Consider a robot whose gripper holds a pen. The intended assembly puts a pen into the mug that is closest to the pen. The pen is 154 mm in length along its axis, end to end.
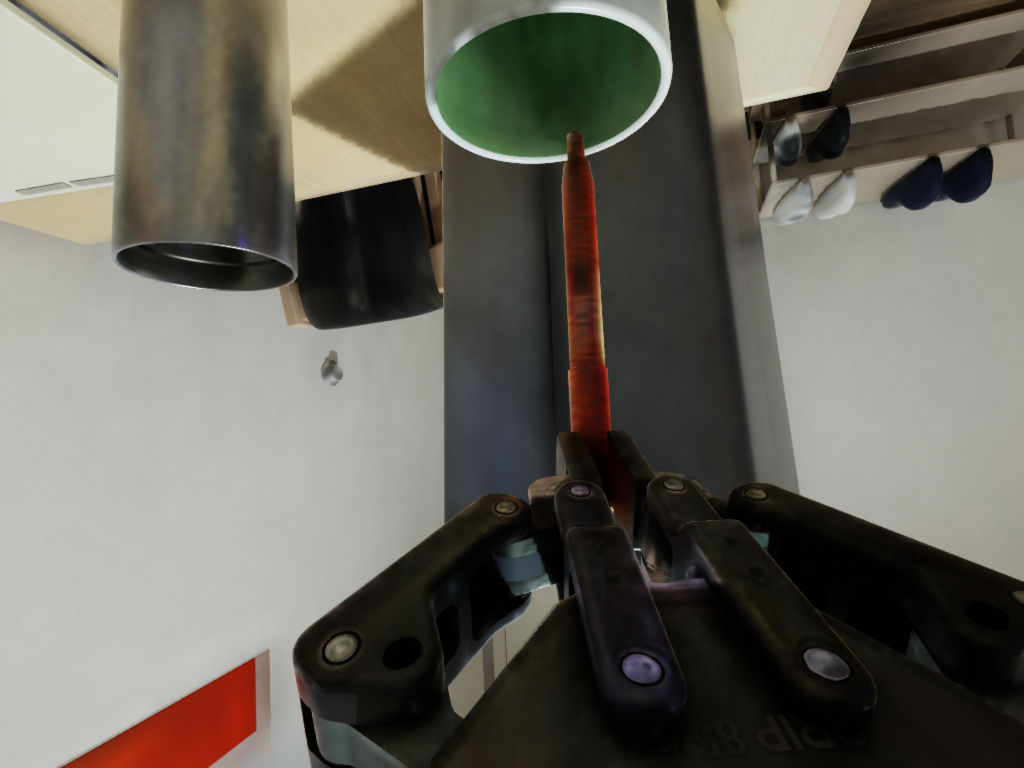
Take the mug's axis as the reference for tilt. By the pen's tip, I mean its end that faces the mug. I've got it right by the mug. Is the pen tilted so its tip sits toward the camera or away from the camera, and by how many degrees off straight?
Tip away from the camera, 8°
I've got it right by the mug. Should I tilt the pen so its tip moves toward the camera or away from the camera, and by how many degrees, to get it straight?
Tip toward the camera, 8°
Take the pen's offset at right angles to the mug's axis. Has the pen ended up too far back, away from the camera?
Yes
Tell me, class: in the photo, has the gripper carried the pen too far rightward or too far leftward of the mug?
It has carried it too far rightward.
